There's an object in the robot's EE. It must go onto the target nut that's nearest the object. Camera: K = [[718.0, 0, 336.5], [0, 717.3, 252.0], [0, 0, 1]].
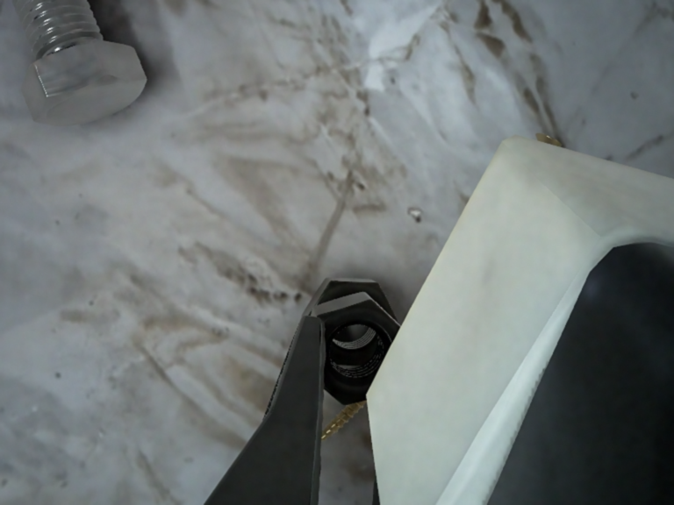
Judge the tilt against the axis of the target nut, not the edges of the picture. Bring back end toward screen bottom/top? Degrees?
Toward screen top, 4.1°
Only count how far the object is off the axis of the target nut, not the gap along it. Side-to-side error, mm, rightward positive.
-2.1 mm
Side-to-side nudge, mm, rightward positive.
2.1 mm
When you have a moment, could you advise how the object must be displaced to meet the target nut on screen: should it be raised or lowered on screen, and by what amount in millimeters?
Raised, 2.3 mm
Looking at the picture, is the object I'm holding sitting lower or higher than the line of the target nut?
lower
